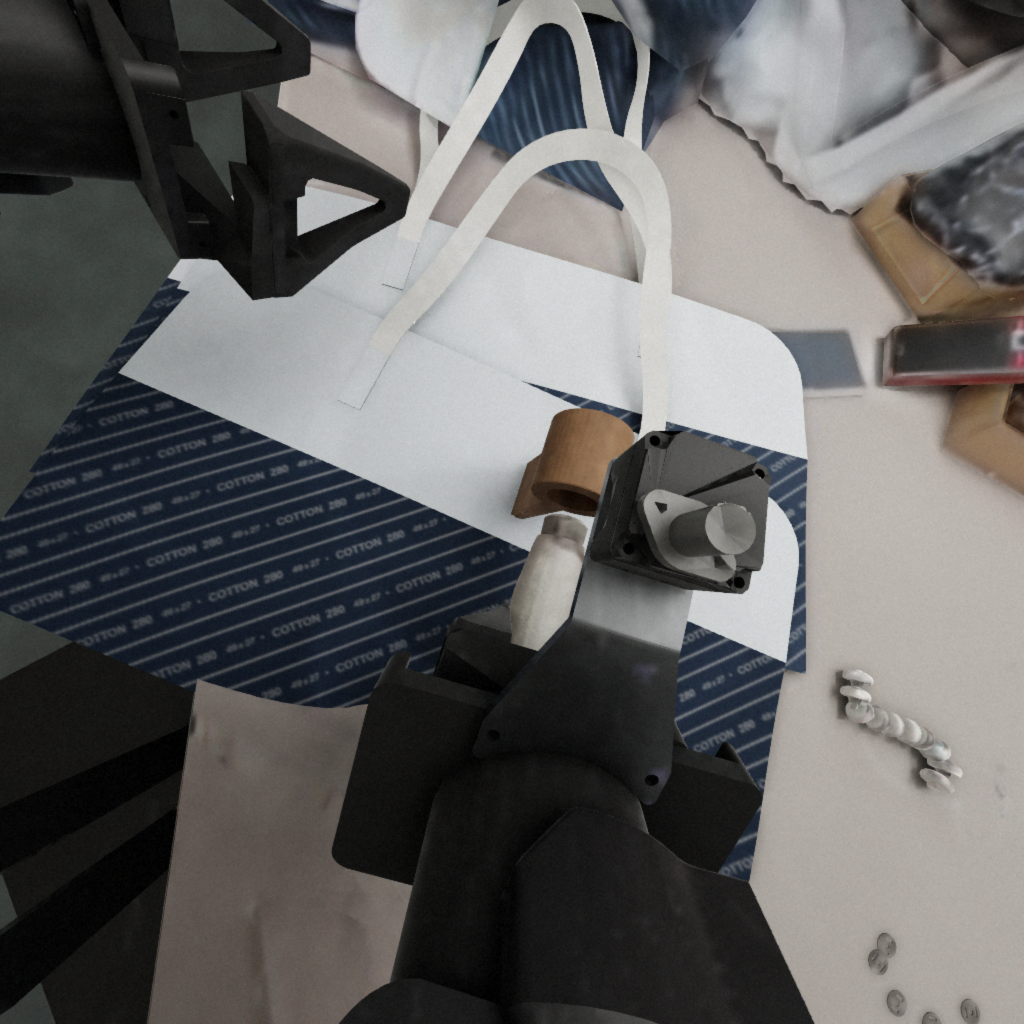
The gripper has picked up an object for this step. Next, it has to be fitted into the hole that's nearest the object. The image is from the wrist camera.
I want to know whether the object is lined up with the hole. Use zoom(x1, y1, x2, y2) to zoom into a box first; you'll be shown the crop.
zoom(400, 430, 660, 690)
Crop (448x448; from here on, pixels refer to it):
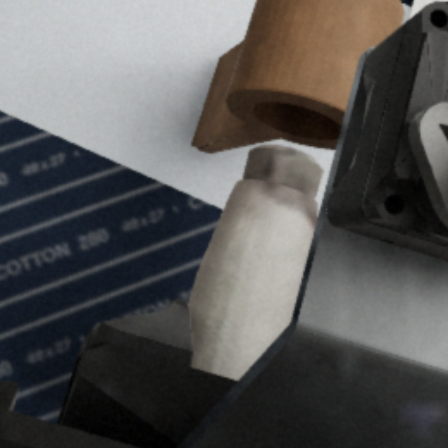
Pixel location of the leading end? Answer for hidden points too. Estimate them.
(287, 155)
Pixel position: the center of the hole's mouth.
(297, 121)
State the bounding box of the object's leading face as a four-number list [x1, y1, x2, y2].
[252, 141, 322, 169]
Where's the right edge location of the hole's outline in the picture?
(343, 134)
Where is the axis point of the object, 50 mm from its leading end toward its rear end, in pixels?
(241, 324)
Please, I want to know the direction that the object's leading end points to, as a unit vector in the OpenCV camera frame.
[0.29, -0.92, 0.27]
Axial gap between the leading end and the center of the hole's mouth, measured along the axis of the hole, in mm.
10.2 mm
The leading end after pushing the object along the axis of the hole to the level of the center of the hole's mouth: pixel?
(296, 124)
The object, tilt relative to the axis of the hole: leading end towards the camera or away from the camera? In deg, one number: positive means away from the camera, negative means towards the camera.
1
